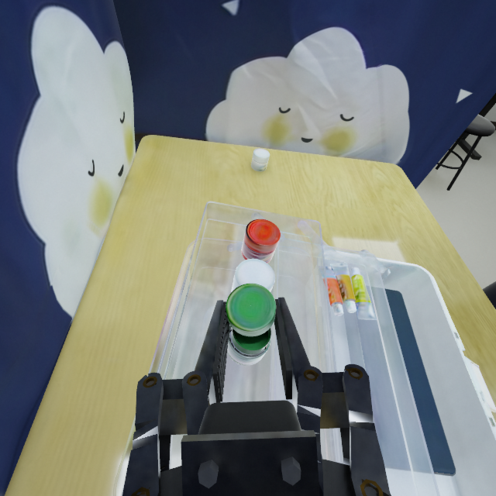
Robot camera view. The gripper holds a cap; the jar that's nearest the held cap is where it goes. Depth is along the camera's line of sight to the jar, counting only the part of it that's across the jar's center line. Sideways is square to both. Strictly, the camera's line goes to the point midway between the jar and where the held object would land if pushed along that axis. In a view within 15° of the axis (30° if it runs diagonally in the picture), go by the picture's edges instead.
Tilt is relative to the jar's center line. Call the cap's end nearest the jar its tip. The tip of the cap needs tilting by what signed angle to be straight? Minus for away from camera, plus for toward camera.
+9°
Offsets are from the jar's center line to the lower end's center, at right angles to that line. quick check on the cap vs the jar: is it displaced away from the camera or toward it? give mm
away from the camera, 6.1 mm
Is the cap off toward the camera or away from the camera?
away from the camera
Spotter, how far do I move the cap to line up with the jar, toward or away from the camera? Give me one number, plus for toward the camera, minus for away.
+6.1 mm
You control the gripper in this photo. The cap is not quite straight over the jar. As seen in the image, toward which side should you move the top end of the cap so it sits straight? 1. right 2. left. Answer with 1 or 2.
1
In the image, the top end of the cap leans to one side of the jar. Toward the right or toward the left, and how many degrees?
Toward the left, 9°
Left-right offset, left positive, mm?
5.4 mm
